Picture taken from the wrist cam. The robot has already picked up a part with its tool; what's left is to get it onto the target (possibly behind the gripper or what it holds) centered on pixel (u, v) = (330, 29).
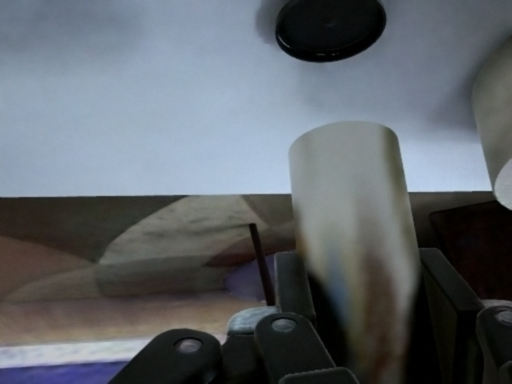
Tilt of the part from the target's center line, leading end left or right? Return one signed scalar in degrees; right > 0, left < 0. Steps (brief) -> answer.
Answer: Leading end at (342, 150)
50 mm back along its center line: (366, 323)
If it were straight, that would be at (368, 324)
The difference has a component of 2.0 px left
At about 4.0 px/mm, that's 2.0 / 4.0 = 0.5 mm
Its back end leans asin(0.5 / 50) = 1° that way, so its leading end points right
Answer: +1

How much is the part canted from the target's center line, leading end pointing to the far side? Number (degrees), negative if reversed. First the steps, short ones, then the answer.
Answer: If it were straight, the part would be seen about 63° from end-on
It's seen about 61° from end-on
Its back end leans 63 - 61 = 2° to the near side, so its leading end points to the far side
Answer: +2

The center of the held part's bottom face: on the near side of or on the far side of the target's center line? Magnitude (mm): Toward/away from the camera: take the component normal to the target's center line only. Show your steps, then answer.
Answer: Leading end at (342, 150), target at (330, 29)
Gap along the axis ≈ 35.1 mm
Pushed straight on, it lands at (327, 50)
Its miss has a component of 19.8 px to the far side
Scale that way ≈ 2.02 px/mm
Offset = 19.8 / 2.02 = 9.8 mm
Answer: 9.8 mm to the far side

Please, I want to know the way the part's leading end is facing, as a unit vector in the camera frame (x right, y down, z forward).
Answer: [-0.06, -0.90, 0.43]

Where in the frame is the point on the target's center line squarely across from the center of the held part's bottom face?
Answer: (346, 133)
